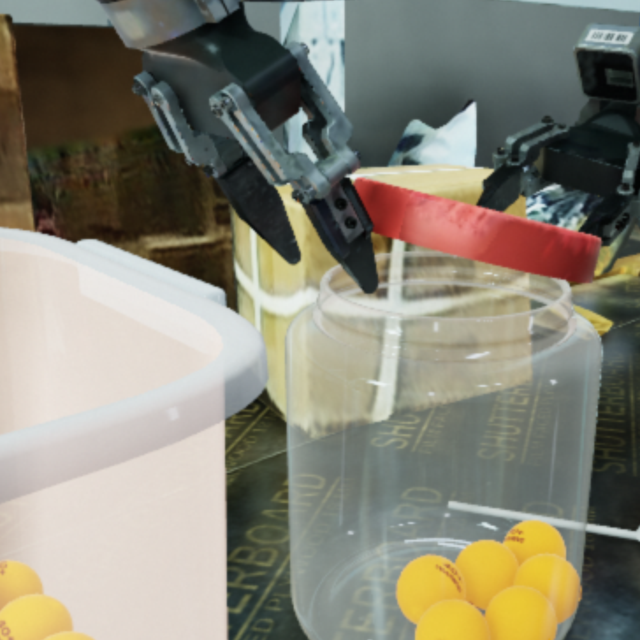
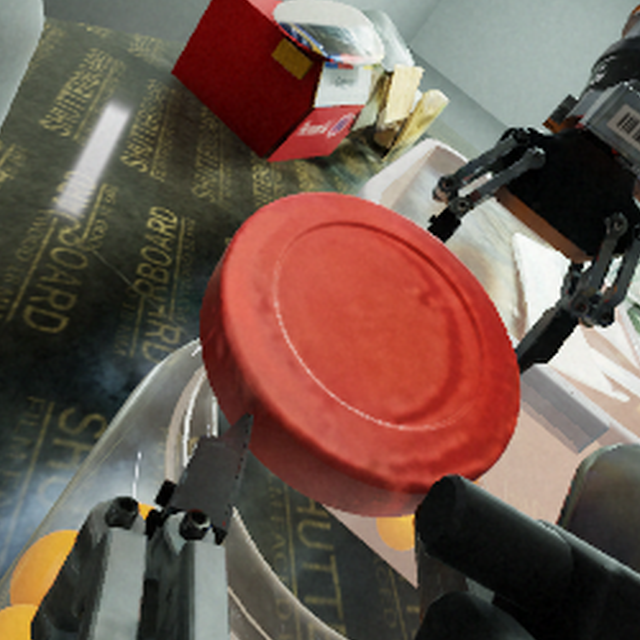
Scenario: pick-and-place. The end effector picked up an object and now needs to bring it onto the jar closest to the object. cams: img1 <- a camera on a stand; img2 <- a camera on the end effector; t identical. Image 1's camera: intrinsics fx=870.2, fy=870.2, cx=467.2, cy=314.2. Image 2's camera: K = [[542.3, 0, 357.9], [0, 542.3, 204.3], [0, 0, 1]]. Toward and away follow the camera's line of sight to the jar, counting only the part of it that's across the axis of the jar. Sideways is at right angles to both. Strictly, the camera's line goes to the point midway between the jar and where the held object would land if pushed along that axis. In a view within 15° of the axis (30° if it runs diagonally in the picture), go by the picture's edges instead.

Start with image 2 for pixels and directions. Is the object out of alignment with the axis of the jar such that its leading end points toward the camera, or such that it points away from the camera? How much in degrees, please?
16 degrees away
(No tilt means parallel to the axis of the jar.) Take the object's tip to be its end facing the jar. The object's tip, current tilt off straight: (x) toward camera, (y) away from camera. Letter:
y
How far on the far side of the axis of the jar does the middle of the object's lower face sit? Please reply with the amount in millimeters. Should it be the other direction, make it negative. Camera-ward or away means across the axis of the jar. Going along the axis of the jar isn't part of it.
11
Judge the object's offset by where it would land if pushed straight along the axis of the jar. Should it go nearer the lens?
Yes
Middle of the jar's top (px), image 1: [446, 280]
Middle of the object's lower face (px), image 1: [468, 251]
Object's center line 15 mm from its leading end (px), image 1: [475, 222]
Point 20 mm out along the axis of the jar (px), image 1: [447, 245]
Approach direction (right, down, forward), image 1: [-0.04, 0.95, 0.31]
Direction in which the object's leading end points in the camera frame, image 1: [-0.24, 0.96, 0.12]
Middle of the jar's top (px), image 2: [368, 456]
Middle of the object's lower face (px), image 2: [358, 342]
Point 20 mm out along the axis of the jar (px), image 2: [399, 425]
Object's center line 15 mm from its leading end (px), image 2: [375, 322]
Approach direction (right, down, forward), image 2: [-0.58, 0.74, 0.34]
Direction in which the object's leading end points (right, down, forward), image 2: [-0.46, 0.67, 0.58]
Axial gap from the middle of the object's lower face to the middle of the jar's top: 25 mm
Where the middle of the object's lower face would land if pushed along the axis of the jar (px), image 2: [323, 382]
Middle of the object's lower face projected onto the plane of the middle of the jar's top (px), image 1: [466, 299]
